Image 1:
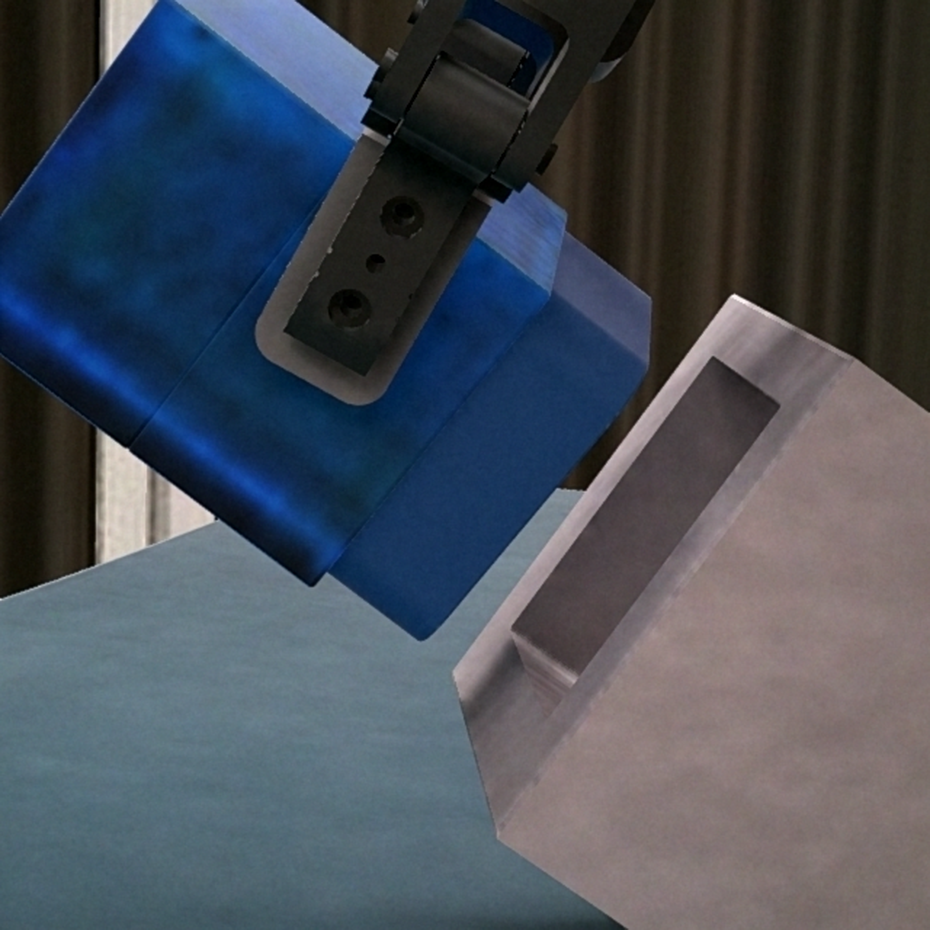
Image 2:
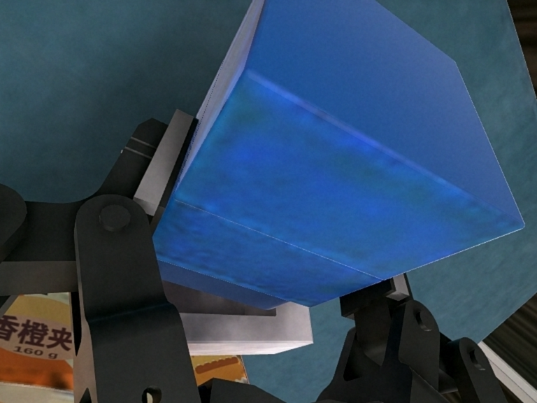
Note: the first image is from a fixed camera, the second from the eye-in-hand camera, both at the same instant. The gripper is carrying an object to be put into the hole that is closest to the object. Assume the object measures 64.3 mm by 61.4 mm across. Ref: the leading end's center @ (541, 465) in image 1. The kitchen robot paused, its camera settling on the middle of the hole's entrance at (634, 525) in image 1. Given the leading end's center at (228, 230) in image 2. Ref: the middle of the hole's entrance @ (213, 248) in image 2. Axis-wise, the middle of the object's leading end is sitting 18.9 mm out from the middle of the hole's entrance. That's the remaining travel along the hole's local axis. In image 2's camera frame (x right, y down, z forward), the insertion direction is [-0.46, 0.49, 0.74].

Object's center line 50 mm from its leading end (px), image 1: (304, 284)
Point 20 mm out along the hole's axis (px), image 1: (540, 457)
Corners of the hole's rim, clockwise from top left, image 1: (712, 355), (782, 404), (545, 721), (509, 628)
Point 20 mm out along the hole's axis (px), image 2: (228, 231)
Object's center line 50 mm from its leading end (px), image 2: (287, 170)
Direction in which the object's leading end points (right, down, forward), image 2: [-0.48, 0.46, 0.74]
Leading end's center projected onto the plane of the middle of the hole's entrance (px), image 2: (214, 246)
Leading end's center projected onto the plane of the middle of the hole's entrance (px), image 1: (630, 530)

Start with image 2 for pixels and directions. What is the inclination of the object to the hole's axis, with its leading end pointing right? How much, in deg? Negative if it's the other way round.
-1.7

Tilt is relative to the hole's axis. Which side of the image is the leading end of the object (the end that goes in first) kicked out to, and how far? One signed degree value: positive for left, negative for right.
1.7°

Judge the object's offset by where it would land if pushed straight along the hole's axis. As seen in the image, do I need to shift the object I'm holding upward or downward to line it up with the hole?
downward

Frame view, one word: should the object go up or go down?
down

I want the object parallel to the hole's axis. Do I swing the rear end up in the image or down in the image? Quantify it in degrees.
Up, 1.5°

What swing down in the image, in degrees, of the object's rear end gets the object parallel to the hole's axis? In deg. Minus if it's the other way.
-1.5

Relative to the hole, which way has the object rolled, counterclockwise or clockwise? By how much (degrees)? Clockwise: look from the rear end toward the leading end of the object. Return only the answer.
Clockwise, 11.4°

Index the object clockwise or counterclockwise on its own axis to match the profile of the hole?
Counterclockwise

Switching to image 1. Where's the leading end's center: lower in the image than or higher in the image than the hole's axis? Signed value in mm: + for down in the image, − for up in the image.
1.0

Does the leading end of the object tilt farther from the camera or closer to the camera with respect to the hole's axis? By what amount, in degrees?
Closer, 1.4°

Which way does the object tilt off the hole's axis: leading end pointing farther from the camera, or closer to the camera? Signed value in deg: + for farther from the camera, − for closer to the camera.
-1.4
